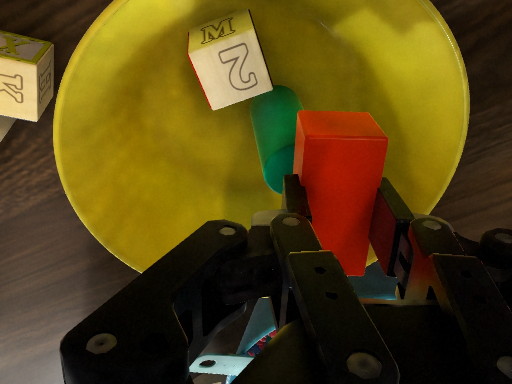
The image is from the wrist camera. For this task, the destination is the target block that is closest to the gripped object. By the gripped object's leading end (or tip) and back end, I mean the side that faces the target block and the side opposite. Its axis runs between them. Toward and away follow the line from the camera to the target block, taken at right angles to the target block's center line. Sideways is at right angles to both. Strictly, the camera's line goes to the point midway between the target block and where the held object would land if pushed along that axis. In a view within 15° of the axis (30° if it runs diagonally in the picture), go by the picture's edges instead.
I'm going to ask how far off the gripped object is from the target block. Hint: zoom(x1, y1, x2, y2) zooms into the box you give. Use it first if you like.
zoom(230, 80, 450, 300)
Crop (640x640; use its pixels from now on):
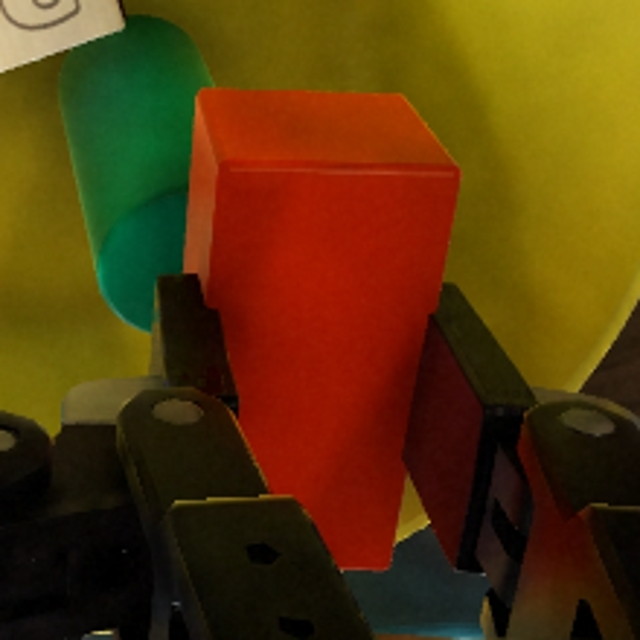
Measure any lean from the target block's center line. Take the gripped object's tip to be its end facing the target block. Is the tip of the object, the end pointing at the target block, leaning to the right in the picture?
Yes
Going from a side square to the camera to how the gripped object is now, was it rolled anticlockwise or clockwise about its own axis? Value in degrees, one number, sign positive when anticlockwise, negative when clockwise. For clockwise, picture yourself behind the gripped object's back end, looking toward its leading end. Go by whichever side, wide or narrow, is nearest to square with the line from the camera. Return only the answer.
-22
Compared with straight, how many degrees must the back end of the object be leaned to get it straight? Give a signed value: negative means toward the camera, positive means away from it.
+12°
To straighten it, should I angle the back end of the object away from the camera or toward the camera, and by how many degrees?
Away from the camera, 12 degrees
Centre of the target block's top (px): x=189, y=266
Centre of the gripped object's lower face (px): x=278, y=284
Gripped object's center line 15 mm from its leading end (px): x=293, y=331
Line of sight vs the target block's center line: 37 degrees
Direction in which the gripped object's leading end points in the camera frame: [0.00, -0.47, 0.89]
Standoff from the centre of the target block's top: 8.2 mm
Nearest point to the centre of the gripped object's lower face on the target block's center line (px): x=199, y=298
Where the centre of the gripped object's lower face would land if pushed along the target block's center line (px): x=265, y=253
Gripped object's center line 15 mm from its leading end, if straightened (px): x=303, y=347
